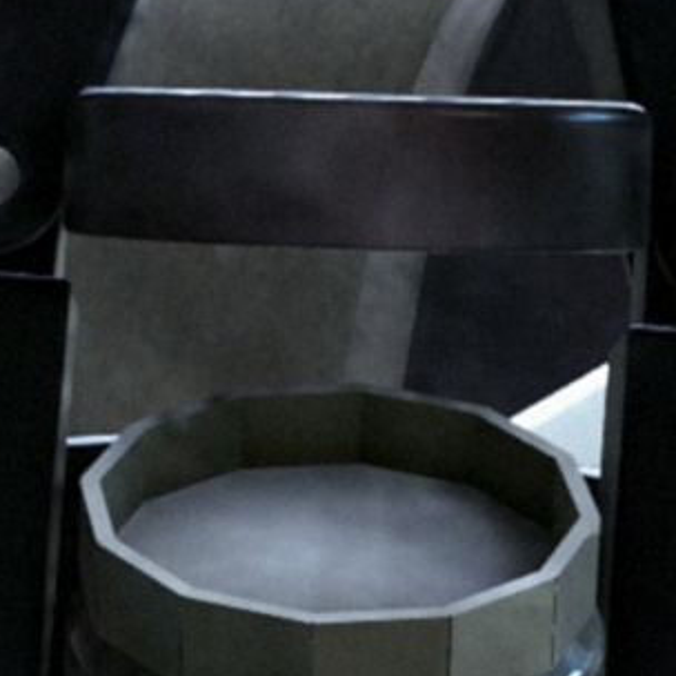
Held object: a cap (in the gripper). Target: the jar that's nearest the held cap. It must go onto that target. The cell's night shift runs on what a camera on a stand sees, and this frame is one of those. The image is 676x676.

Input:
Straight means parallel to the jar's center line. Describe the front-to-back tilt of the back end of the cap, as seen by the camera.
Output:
Leaning away from the camera
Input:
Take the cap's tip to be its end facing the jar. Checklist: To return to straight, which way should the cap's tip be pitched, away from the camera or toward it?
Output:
The tip should be pitched 23° away from the camera.
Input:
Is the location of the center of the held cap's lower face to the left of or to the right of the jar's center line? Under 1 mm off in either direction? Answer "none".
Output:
none
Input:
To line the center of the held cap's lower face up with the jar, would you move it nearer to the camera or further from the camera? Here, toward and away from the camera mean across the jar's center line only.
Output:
nearer
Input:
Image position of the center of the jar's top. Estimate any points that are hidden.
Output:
[338, 498]
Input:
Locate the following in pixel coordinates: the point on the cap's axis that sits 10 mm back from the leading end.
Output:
[358, 109]
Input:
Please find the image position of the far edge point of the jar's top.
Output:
[342, 382]
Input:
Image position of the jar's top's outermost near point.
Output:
[334, 623]
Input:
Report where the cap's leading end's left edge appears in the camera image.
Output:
[62, 231]
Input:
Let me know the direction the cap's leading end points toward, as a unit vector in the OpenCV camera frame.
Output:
[-0.03, 1.00, 0.05]
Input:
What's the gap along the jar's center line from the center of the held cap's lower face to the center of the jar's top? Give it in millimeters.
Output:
13 mm
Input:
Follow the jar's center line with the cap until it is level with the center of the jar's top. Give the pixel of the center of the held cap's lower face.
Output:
[349, 391]
